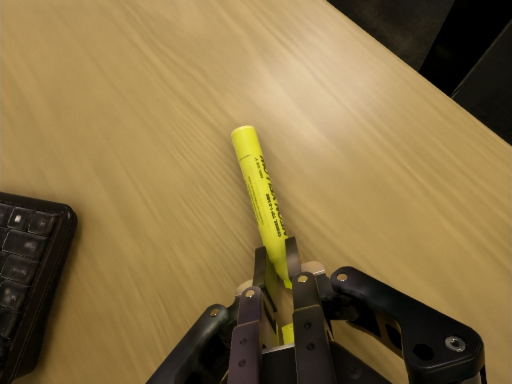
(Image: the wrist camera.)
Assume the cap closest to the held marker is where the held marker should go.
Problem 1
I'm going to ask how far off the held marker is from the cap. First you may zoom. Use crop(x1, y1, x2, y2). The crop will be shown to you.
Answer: crop(210, 210, 350, 350)
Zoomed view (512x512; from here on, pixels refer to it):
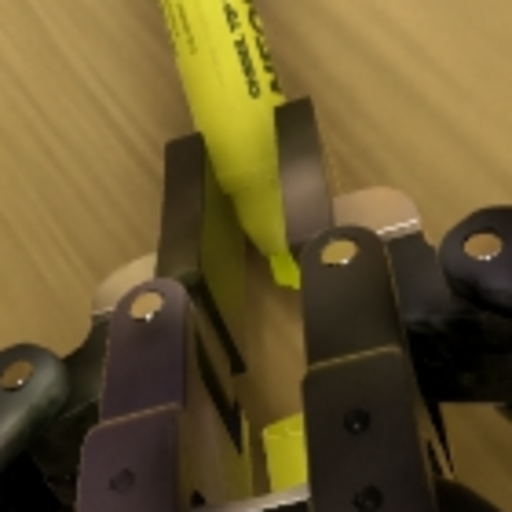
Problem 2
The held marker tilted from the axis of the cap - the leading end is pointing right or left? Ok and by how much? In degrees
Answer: Right, 1.3°
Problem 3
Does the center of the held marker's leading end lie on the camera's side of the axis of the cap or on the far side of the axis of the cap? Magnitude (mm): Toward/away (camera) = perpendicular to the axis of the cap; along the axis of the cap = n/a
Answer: Can't tell exactly from this view: probably between 8.0 mm to the camera's side and 5.0 mm to the far side. A closer look or another angle would help.
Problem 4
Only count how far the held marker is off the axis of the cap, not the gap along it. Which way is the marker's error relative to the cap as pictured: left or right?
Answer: Right
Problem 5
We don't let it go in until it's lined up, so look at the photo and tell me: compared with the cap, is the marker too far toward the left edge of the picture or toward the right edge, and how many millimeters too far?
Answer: Toward the right edge, 5.5 mm
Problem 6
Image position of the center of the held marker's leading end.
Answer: (300, 291)
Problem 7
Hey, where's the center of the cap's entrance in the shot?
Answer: (303, 422)
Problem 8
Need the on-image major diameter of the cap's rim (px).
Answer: 76 px
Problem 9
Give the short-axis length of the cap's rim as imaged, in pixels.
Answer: 17 px
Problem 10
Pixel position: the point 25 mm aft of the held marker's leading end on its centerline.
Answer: (257, 150)
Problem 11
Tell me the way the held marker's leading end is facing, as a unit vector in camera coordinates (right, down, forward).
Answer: [0.28, 0.94, -0.20]
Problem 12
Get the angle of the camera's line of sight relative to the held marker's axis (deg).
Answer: 81.1°
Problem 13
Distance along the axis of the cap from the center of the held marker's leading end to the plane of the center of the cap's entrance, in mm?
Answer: 20.5 mm
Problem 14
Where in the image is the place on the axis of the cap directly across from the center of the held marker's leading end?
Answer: (269, 298)
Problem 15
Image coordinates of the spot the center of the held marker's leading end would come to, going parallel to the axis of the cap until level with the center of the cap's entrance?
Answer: (335, 416)
